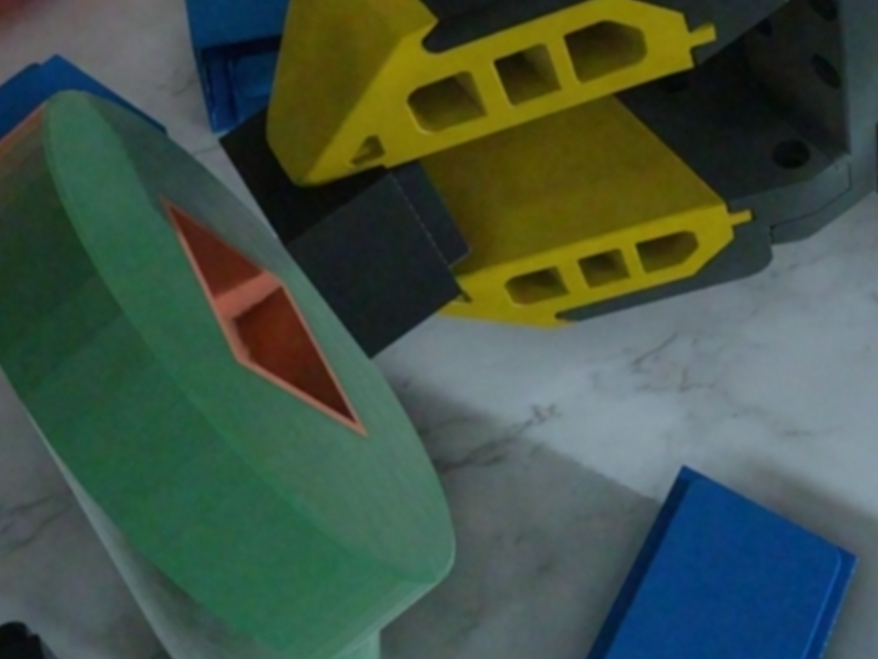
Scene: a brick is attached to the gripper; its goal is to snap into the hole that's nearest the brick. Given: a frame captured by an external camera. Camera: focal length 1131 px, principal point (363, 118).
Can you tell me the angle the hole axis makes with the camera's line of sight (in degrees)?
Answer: 75°

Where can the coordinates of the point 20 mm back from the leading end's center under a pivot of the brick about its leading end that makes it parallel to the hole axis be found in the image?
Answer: (384, 170)

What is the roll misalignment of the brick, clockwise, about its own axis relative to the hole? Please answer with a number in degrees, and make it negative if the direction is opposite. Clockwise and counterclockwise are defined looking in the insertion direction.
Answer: 7

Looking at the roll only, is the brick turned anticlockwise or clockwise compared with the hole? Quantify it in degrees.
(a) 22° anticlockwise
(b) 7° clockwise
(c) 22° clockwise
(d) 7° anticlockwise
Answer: b

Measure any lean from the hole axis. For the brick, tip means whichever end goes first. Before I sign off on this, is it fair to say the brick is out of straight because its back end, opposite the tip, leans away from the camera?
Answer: Yes

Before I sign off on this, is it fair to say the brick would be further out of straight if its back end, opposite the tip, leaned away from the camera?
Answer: Yes

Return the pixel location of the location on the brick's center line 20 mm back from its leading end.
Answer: (391, 179)

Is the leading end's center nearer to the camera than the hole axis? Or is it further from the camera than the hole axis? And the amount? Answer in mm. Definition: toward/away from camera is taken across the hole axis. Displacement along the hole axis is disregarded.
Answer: Further, 0.4 mm

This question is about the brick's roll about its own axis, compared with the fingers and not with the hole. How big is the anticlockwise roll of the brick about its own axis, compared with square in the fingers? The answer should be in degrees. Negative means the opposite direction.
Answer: -8

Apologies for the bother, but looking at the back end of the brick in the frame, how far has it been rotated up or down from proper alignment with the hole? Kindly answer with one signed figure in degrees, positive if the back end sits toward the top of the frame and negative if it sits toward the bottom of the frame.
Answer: -5°

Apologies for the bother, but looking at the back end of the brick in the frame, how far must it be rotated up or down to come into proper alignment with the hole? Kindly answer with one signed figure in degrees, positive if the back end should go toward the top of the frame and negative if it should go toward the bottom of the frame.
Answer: +5°

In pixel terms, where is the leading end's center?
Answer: (292, 248)

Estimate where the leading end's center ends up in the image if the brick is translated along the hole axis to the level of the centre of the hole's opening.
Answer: (243, 290)

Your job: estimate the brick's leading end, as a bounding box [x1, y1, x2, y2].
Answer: [216, 138, 370, 361]

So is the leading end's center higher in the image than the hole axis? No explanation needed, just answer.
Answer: Yes

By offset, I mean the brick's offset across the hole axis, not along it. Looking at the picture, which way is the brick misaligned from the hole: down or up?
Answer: Up

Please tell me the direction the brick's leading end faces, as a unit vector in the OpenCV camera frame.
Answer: [-0.82, 0.57, -0.07]

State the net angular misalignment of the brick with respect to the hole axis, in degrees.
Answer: 11°
